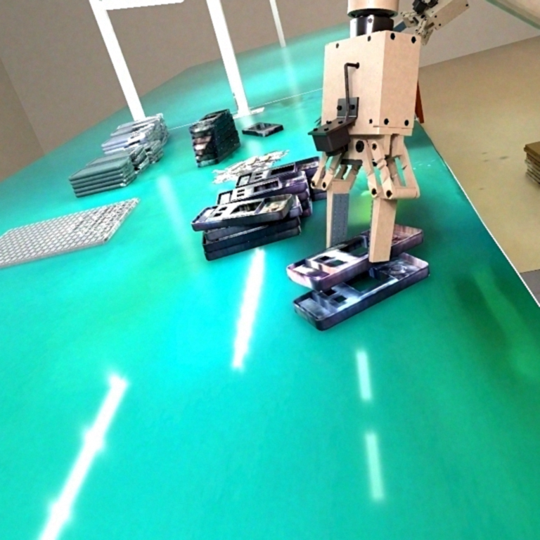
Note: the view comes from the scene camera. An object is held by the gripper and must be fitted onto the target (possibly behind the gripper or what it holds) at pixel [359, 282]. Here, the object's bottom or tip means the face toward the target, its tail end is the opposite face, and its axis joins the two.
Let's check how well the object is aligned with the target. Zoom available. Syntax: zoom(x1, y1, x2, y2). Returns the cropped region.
zoom(220, 160, 470, 410)
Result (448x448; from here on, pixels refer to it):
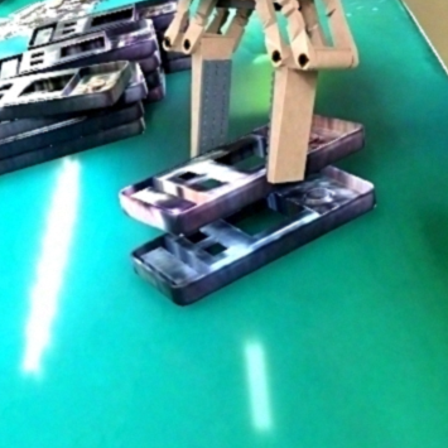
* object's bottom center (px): x=245, y=179
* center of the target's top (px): x=250, y=219
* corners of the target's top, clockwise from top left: x=123, y=252, x=315, y=158, x=380, y=185, x=175, y=291
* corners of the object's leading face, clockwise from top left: x=118, y=213, x=299, y=130, x=371, y=145, x=180, y=239
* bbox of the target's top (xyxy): [123, 158, 380, 291]
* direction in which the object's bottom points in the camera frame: [0.22, 0.91, 0.36]
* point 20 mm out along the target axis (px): x=243, y=187
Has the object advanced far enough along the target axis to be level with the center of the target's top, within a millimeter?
no
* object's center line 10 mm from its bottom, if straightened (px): x=242, y=162
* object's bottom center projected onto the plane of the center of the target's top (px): x=254, y=216
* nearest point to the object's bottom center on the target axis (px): x=242, y=181
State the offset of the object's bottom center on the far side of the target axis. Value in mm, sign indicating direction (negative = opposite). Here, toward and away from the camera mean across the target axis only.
1.7
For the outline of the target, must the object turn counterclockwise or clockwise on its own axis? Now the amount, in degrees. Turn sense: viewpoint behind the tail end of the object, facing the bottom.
7° clockwise
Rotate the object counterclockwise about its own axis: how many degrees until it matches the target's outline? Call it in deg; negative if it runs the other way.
-7
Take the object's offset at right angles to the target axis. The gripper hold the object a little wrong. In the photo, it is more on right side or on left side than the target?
Right side
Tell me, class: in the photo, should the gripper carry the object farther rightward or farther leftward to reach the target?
It should carry it farther leftward.
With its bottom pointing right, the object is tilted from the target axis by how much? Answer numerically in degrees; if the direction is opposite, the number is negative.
-2
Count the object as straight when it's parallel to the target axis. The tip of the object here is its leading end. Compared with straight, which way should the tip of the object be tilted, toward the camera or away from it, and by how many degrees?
Away from the camera, 4°
